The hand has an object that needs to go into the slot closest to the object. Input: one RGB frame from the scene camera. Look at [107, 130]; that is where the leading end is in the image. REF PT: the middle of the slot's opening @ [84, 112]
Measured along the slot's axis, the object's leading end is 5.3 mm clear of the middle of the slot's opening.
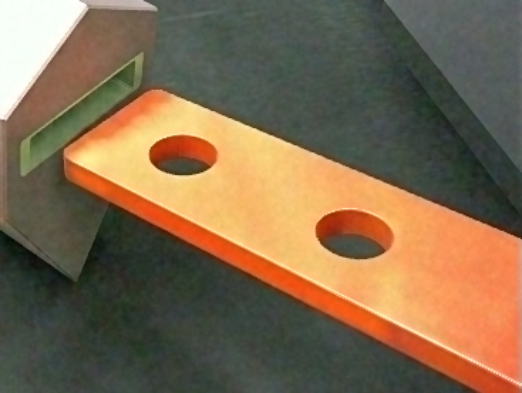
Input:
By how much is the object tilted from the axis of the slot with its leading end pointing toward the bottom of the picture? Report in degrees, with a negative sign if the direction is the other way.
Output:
5
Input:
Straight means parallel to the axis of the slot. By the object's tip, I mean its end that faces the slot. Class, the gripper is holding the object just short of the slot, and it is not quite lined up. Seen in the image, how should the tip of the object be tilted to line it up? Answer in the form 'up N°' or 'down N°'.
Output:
up 5°
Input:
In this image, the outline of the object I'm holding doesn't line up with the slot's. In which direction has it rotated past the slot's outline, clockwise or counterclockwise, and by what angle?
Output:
Clockwise, 3°.
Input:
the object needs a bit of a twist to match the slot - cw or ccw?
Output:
ccw
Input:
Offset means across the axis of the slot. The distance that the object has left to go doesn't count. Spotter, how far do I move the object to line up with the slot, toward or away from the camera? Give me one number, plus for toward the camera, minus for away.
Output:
+2 mm
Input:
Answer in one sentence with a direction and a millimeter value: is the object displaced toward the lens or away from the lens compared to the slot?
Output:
It is displaced 2 mm away from the lens.
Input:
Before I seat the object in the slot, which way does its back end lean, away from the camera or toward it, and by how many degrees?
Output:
Toward the camera, by 7 degrees.
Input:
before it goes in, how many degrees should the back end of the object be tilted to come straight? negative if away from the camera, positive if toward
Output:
-7°
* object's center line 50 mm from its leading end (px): [330, 234]
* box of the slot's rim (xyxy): [29, 59, 135, 169]
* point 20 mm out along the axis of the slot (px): [165, 160]
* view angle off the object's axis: 57°
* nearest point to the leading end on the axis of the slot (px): [105, 125]
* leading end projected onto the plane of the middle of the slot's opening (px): [86, 117]
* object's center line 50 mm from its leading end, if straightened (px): [328, 262]
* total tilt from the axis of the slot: 9°
